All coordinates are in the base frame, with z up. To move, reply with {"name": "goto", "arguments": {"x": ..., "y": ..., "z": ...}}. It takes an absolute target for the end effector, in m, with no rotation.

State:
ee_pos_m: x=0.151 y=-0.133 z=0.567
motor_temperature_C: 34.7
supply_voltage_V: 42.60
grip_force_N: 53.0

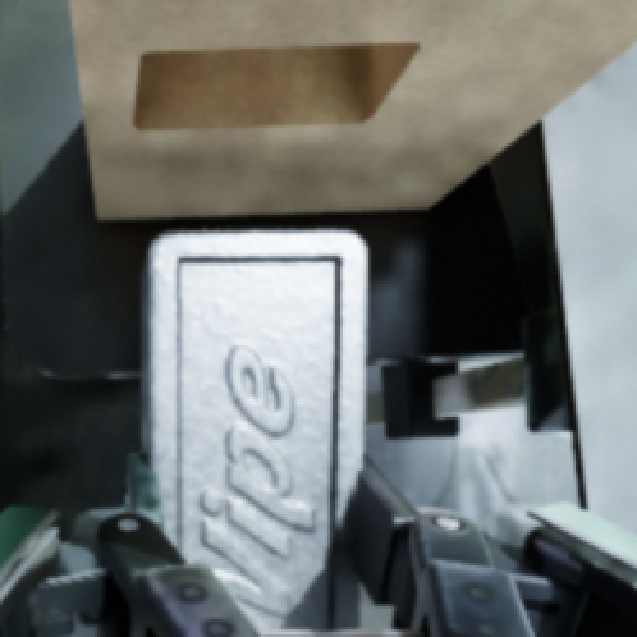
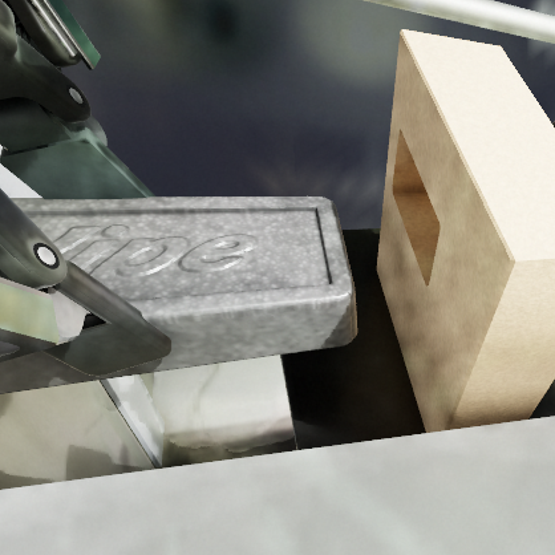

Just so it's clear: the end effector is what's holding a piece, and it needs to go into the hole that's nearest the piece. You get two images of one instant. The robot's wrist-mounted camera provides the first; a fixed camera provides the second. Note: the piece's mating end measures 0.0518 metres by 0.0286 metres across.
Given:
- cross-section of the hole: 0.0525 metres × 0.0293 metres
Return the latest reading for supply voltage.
42.60 V
